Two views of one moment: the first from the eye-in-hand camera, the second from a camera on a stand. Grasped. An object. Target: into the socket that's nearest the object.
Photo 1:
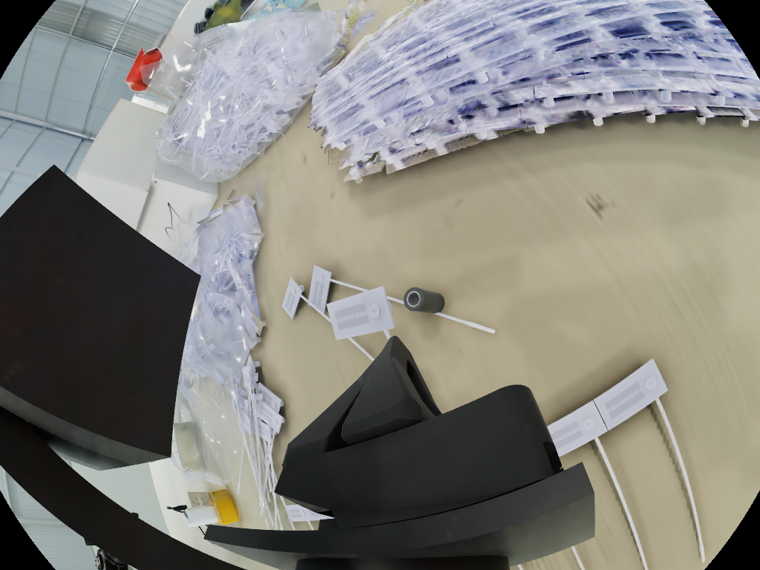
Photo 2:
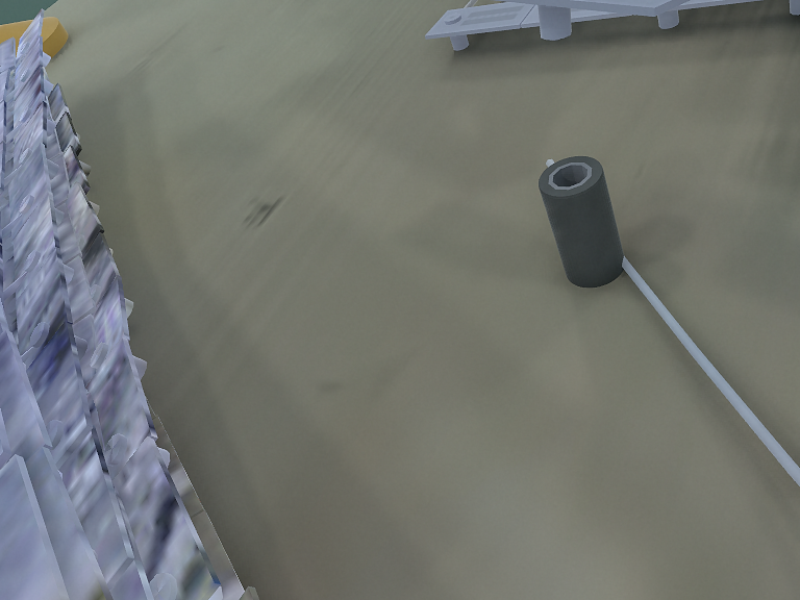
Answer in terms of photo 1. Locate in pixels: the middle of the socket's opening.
(413, 299)
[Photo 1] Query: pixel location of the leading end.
(387, 306)
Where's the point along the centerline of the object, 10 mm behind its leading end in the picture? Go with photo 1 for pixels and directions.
(376, 310)
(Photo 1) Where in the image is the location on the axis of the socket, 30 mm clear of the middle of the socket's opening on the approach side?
(383, 293)
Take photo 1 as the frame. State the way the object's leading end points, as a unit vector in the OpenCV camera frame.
[0.56, -0.10, 0.82]
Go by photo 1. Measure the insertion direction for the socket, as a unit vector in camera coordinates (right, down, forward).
[0.61, 0.14, 0.78]
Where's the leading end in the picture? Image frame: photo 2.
(556, 35)
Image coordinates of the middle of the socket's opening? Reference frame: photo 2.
(569, 175)
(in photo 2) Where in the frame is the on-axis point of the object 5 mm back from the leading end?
(554, 9)
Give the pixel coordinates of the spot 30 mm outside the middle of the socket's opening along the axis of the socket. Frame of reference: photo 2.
(536, 55)
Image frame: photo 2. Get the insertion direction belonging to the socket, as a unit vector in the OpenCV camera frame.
[0.35, 0.69, 0.63]
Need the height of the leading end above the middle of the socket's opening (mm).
29.8 mm
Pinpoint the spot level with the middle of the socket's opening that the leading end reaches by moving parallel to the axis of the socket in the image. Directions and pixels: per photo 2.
(586, 154)
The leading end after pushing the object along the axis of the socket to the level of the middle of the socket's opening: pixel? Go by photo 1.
(417, 310)
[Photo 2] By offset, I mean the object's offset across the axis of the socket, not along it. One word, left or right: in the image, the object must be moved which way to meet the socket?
left
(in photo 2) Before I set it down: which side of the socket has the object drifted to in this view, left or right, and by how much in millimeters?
Right, 4.6 millimeters
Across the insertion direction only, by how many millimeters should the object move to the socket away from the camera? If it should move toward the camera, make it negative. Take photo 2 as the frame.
-6.2 mm
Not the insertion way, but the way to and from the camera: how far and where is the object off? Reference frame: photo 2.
6.2 mm too far from the camera
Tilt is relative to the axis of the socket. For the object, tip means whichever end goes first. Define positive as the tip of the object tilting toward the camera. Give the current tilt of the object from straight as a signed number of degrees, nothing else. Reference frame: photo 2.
10
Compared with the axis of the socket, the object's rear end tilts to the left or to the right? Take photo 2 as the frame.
right
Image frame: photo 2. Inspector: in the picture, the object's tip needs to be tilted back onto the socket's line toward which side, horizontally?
Right
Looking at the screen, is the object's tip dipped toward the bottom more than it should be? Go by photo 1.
No
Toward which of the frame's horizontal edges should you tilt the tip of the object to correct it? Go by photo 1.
Toward the bottom edge
